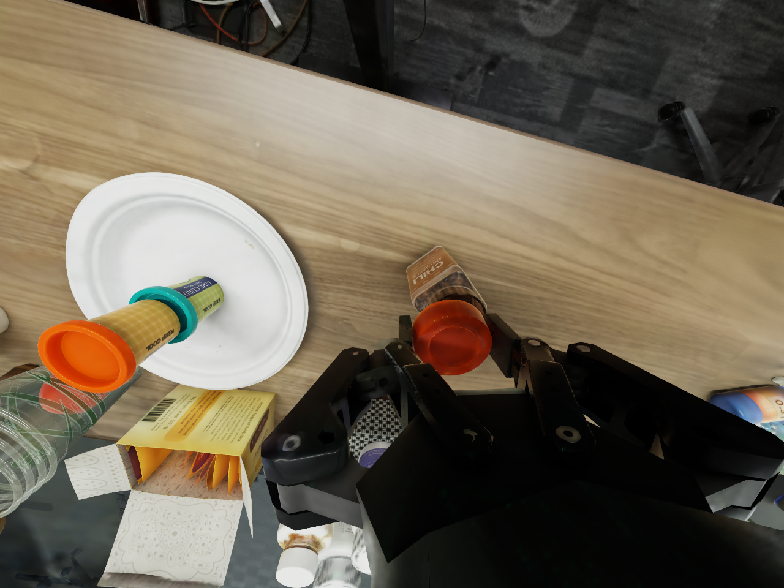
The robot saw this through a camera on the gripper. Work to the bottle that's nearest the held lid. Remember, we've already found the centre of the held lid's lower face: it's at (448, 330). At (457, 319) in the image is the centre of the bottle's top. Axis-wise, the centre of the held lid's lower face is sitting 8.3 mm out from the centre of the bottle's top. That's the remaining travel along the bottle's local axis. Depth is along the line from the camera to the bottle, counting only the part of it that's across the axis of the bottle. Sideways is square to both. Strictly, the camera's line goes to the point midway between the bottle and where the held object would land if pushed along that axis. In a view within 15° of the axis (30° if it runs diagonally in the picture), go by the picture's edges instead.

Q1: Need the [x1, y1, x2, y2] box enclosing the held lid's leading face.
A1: [412, 299, 484, 358]
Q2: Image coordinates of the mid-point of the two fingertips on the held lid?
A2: (445, 326)
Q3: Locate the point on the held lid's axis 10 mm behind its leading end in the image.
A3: (451, 340)
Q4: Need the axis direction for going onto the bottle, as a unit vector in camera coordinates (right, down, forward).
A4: [0.00, -0.36, 0.93]
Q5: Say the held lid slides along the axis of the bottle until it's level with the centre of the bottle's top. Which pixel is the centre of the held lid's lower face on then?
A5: (445, 324)
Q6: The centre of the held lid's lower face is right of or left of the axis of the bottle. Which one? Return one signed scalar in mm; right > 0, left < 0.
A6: -8.1
